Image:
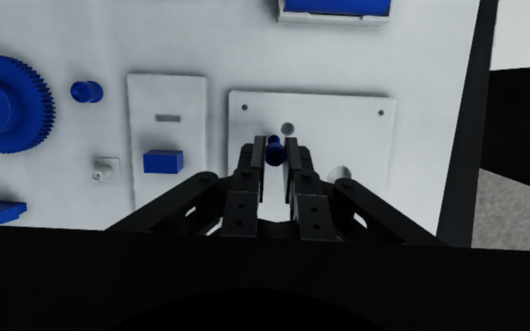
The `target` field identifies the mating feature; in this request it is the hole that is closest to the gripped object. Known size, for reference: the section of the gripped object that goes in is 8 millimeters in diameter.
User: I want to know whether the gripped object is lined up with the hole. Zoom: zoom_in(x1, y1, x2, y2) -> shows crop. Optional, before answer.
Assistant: zoom_in(220, 90, 320, 190)
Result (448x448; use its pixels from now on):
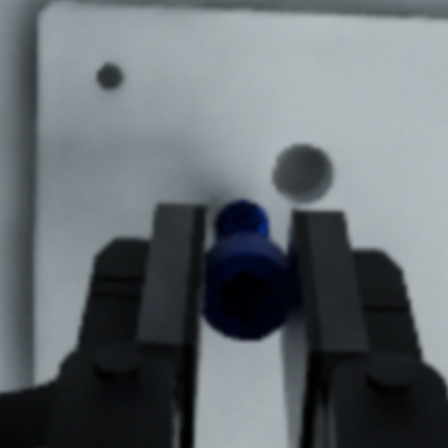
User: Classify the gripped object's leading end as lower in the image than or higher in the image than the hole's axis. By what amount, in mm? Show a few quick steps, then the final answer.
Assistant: Leading end at (241, 225), hole at (303, 174)
Gap along the axis ≈ 3.3 mm
Pushed straight in, it lands at (240, 222)
Its miss has a component of 47.9 px down in the image
Scale that way ≈ 6.64 px/mm
Offset = 47.9 / 6.64 = 7.2 mm
Answer: lower, 7.2 mm
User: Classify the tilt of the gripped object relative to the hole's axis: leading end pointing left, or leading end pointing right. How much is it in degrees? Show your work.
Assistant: Leading end at (241, 225)
20 mm back along its center line: (244, 274)
If it were straight, that would be at (248, 249)
The difference has a component of 3.0 px left
At about 7.49 px/mm, that's 3.0 / 7.49 = 0.4 mm
Its tail end leans asin(0.4 / 20) = 1° that way, so its leading end points right
Answer: right, 1°
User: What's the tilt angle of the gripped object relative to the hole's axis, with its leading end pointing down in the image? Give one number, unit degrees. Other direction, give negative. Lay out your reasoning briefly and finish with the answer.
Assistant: Leading end at (241, 225)
20 mm back along its center line: (244, 274)
If it were straight, that would be at (248, 249)
The difference has a component of 25.7 px down in the image
At about 7.31 px/mm, that's 25.7 / 7.31 = 3.5 mm
Its tail end leans asin(3.5 / 20) = 10° that way, so its leading end points up in the image
Answer: -10
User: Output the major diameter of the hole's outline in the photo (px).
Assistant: 61 px
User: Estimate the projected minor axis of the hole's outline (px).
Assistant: 58 px
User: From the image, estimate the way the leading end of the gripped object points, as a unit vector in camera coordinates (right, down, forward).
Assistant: [0.00, -0.41, 0.91]
